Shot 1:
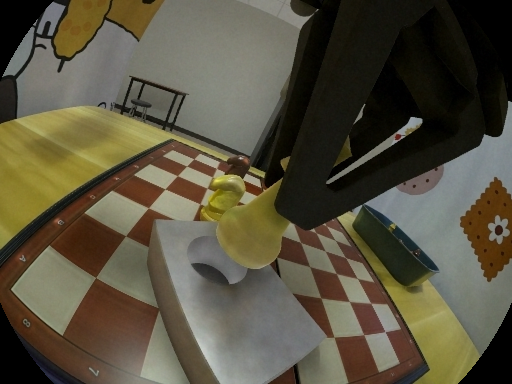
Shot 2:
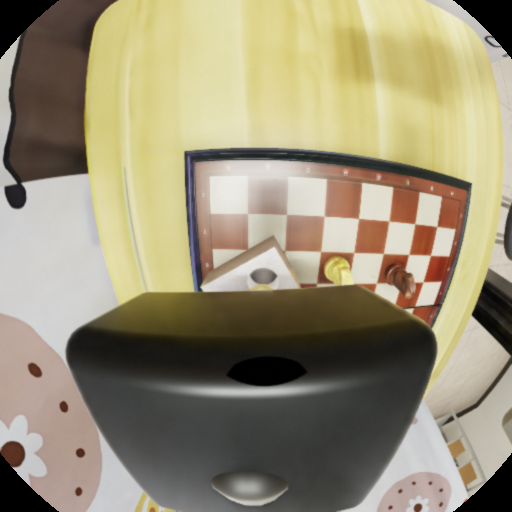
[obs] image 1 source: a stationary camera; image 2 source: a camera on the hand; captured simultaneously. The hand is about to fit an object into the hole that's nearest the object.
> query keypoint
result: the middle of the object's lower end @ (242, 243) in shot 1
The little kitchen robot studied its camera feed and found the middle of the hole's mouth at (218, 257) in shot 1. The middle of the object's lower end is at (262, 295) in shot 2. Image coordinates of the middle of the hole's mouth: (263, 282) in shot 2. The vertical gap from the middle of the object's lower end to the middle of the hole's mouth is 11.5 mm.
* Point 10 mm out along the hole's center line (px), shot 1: (226, 241)
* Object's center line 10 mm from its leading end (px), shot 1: (258, 226)
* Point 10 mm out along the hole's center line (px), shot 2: (262, 288)
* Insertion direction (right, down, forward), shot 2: [0.05, -0.36, 0.93]
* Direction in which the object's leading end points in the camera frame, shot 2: [0.04, -0.54, 0.84]
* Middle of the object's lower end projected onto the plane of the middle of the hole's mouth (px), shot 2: (262, 288)
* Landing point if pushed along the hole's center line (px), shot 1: (231, 262)

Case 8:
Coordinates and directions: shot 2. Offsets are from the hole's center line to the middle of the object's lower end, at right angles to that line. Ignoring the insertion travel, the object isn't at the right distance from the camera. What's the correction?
Bring it closer to the camera.

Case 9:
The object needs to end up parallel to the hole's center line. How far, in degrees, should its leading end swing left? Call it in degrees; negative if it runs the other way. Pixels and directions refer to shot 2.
-1

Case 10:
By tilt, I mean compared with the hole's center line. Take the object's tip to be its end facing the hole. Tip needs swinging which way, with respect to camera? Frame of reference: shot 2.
Away from the camera.

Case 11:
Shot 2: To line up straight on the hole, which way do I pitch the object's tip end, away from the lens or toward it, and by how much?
Away from the lens, 12°
